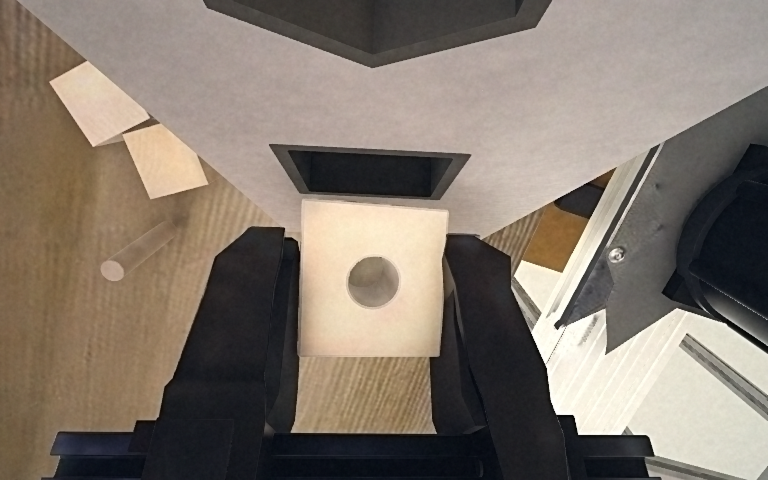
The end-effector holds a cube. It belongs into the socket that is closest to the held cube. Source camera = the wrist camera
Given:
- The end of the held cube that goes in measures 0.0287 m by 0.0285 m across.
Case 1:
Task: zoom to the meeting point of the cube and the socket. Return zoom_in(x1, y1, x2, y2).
zoom_in(230, 40, 540, 350)
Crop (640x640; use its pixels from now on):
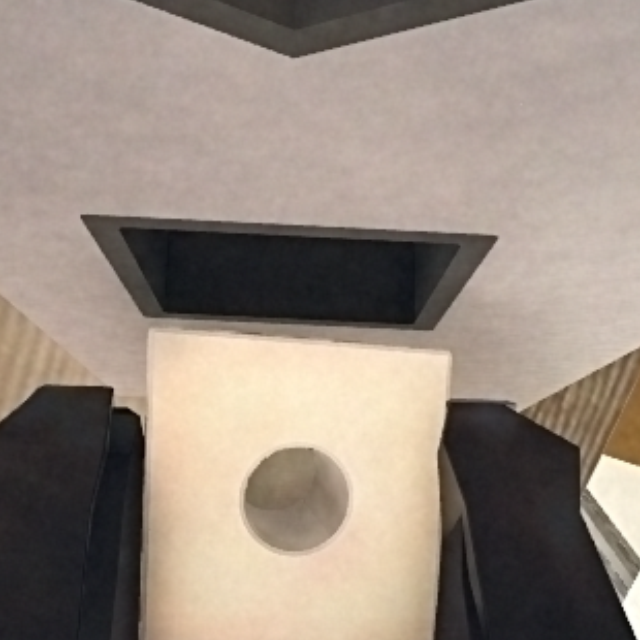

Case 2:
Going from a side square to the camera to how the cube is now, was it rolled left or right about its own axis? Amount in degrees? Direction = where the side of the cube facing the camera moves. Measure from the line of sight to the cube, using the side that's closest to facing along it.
8° right

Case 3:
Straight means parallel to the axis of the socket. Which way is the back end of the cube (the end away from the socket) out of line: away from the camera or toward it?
Away from the camera

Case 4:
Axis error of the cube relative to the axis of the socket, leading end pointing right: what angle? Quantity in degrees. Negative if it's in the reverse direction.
1

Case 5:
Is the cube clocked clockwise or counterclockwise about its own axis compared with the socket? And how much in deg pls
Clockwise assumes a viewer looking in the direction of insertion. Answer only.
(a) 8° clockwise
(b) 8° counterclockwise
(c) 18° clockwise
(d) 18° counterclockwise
a

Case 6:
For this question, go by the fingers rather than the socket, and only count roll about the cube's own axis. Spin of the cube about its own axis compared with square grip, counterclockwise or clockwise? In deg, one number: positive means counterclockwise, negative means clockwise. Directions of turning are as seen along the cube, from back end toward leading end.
-6
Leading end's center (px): (285, 332)
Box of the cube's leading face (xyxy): [148, 324, 455, 343]
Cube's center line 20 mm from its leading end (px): (274, 516)
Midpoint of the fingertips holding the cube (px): (287, 433)
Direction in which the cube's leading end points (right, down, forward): [0.06, -0.99, -0.09]
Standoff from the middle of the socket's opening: 5.5 mm
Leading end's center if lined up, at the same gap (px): (287, 333)
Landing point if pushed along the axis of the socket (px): (287, 283)
